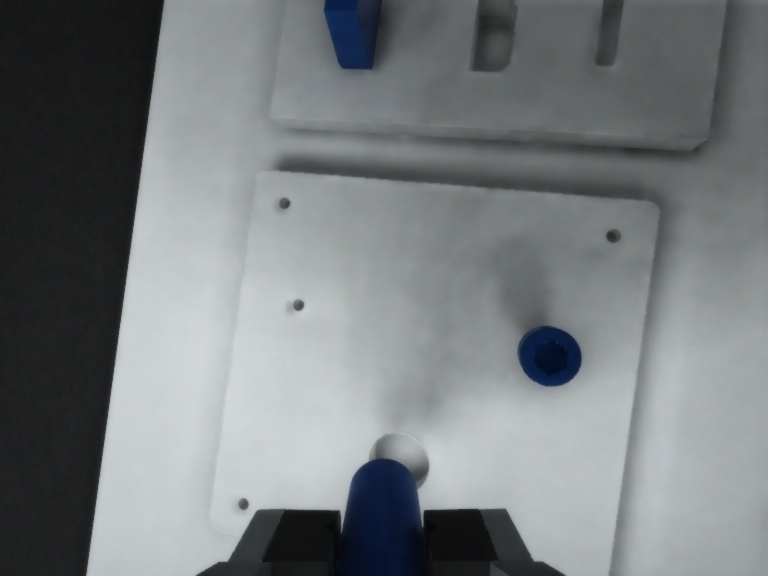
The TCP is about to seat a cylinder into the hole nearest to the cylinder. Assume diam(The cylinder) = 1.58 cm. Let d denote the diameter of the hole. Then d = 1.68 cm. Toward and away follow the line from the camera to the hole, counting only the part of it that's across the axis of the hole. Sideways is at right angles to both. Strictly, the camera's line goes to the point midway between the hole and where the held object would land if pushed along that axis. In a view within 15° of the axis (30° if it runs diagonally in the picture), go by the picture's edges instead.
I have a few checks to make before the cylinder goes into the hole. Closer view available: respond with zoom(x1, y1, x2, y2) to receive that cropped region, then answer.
zoom(270, 336, 510, 576)
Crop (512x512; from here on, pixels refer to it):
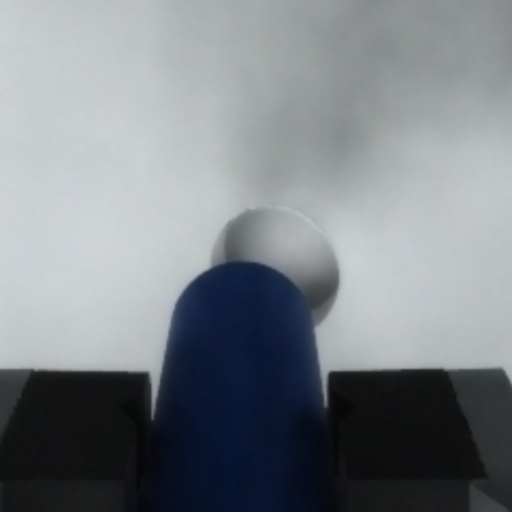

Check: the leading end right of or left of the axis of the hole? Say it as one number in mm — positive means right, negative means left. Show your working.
Leading end at [242, 330], hole at [273, 272]
Gap along the axis ≈ 18.0 mm
Pushed straight in, it lands at [273, 272]
Its miss has a component of 0.4 px right
Scale that way ≈ 7.99 px/mm
Offset = 0.4 / 7.99 = 0.1 mm
Final answer: 0.1

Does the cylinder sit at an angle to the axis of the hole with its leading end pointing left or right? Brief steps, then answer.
Leading end at [242, 330]
20 mm back along its center line: [240, 436]
If it were straight, that would be at [191, 423]
The difference has a component of 49.1 px right
At about 11.6 px/mm, that's 49.1 / 11.6 = 4.2 mm
Its back end leans asin(4.2 / 20) = 12° that way, so its leading end points left
Final answer: Left
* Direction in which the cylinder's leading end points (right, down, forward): [0.01, -0.01, 1.00]
